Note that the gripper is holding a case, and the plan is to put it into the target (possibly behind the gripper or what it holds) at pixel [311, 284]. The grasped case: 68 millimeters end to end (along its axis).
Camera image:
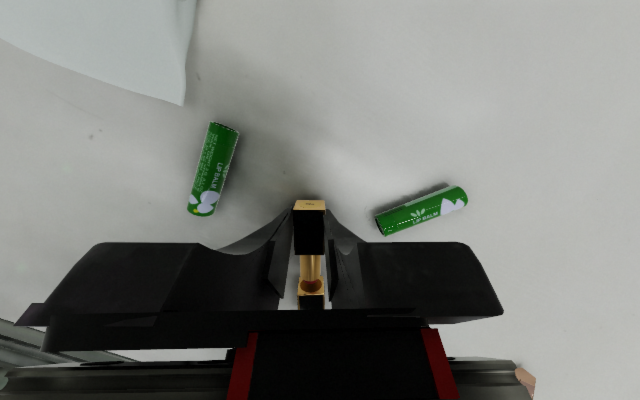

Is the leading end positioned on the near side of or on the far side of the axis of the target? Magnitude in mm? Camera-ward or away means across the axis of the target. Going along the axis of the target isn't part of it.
3 mm to the near side

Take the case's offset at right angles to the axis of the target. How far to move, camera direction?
3 mm away from the camera.

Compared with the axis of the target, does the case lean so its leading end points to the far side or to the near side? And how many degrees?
2° to the far side

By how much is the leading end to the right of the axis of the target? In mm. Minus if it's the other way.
0

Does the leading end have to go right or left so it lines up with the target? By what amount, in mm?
0 mm
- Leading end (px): [310, 279]
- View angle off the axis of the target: 50°
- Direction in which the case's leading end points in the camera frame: [-0.01, 0.95, 0.30]
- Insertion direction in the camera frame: [0.02, 0.96, 0.27]
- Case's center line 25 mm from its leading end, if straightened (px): [309, 253]
